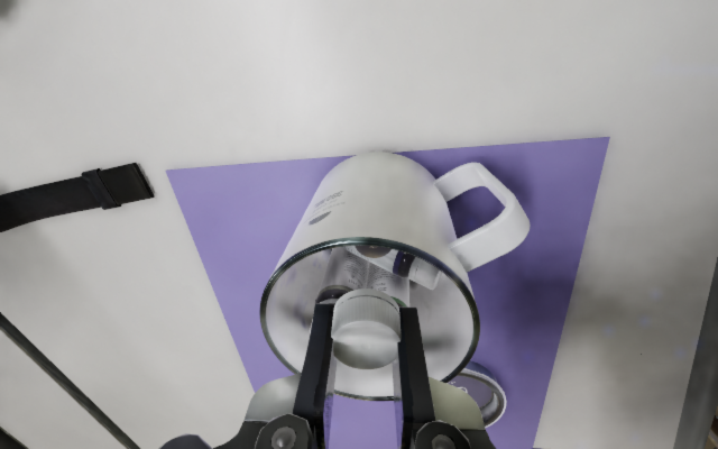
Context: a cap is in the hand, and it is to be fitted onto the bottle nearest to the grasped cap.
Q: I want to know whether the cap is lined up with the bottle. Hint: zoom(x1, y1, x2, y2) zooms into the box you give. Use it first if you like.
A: zoom(280, 210, 450, 380)
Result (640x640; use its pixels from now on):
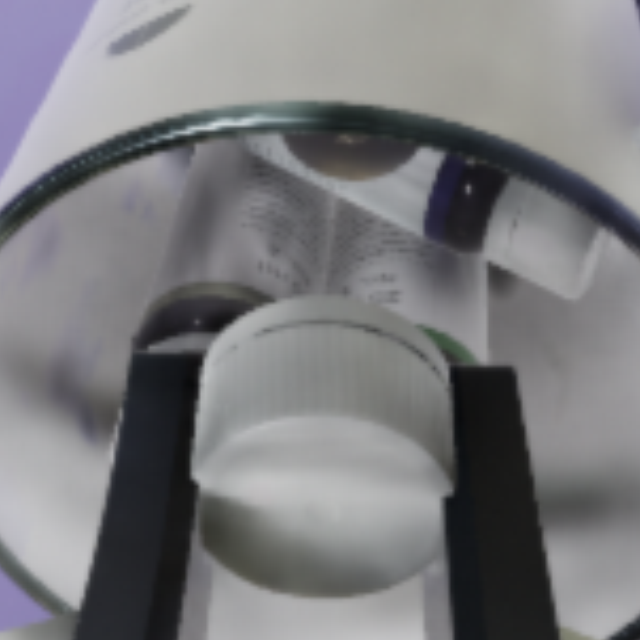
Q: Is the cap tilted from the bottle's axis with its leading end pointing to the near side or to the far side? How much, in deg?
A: 0.3° to the near side
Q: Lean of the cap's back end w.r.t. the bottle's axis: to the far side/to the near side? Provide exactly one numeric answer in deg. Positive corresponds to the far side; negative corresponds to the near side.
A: 0.3
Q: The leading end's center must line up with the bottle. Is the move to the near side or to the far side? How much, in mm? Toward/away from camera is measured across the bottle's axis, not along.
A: 7.0 mm to the near side
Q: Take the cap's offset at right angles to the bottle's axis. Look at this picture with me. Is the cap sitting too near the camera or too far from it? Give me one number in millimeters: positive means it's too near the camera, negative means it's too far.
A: -7.0 mm
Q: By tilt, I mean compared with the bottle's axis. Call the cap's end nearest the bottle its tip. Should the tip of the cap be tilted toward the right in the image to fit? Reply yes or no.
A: yes
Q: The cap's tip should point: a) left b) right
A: b
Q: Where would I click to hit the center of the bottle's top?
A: [351, 119]
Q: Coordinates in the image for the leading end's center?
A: [324, 388]
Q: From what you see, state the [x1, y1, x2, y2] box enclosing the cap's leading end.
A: [199, 292, 449, 475]
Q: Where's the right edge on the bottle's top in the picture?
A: [427, 128]
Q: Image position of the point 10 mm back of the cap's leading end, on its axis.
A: [322, 479]
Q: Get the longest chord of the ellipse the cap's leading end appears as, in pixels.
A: 251
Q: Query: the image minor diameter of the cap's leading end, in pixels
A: 183
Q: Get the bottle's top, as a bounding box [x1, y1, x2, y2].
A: [275, 52, 427, 181]
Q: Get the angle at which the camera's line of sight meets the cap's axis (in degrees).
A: 44.6
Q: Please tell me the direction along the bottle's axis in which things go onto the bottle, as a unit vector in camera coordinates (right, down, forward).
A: [0.10, -0.48, 0.87]
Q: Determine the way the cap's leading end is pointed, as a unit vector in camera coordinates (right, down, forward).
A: [0.03, -0.50, 0.87]
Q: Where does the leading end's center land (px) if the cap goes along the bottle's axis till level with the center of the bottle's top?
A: [349, 173]
